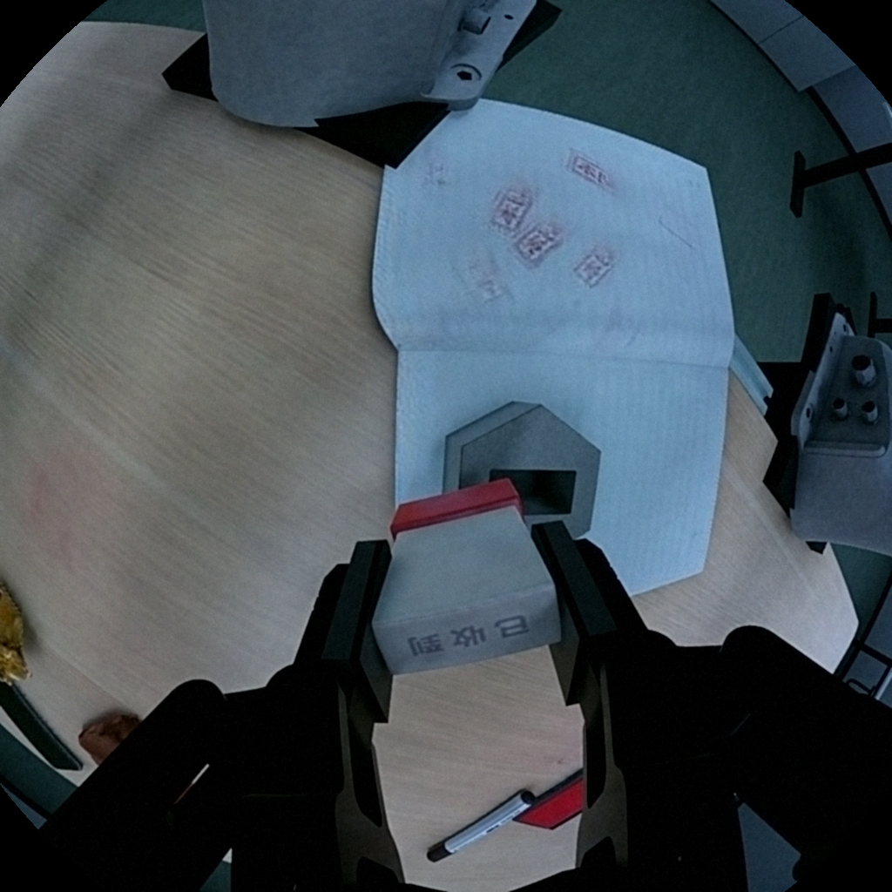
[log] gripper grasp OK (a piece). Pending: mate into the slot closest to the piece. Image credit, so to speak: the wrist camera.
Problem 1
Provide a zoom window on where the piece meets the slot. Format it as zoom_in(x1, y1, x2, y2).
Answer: zoom_in(210, 330, 610, 730)
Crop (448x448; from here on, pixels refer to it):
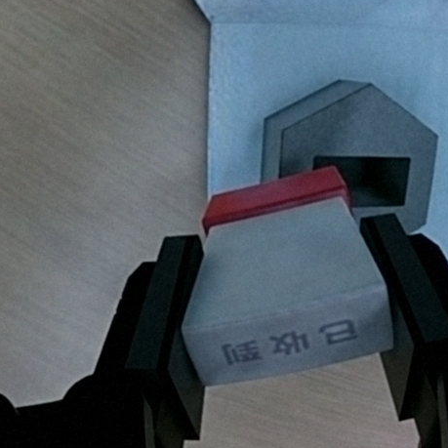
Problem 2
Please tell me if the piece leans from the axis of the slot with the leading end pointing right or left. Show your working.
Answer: Leading end at x=279, y=208
50 mm back along its center line: x=286, y=297
If it were straight, that would be at x=335, y=288
The difference has a component of 47.7 px left
At about 5.01 px/mm, that's 47.7 / 5.01 = 9.5 mm
Its rear end leans asin(9.5 / 50) = 11° that way, so its leading end points right
Final answer: right
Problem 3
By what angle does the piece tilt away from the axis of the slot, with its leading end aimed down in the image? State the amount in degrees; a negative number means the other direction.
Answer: -1
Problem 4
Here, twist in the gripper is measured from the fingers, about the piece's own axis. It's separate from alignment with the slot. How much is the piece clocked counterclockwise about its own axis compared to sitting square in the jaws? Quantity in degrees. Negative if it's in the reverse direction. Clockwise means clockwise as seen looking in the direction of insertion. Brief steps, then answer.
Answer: Across its leading end, its midline runs from x=218, y=222 to x=340, y=193
Square in the fingers, that would run from x=217, y=214 to x=342, y=201
So it's rolled about 8° counterclockwise
Final answer: +8
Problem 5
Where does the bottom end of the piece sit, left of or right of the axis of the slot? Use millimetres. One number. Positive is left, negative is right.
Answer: +35.1
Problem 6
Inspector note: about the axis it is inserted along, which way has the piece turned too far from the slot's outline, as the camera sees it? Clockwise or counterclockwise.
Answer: counterclockwise
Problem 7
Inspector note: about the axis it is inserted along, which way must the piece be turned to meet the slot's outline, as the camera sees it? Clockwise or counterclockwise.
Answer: clockwise
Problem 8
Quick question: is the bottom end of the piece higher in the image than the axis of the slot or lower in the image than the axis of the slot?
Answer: lower
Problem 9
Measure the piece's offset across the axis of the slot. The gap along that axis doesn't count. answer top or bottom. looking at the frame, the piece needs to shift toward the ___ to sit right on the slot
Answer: top
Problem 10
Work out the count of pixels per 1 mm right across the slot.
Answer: 2.5
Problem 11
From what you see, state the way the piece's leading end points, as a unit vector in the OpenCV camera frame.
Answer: [0.01, -0.17, 0.99]
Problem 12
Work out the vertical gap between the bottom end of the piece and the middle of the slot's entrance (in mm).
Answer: 19.7 mm
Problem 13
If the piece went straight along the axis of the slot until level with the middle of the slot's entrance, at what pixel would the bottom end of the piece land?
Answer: x=267, y=190
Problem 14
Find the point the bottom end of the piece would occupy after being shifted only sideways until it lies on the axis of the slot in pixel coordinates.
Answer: x=385, y=198
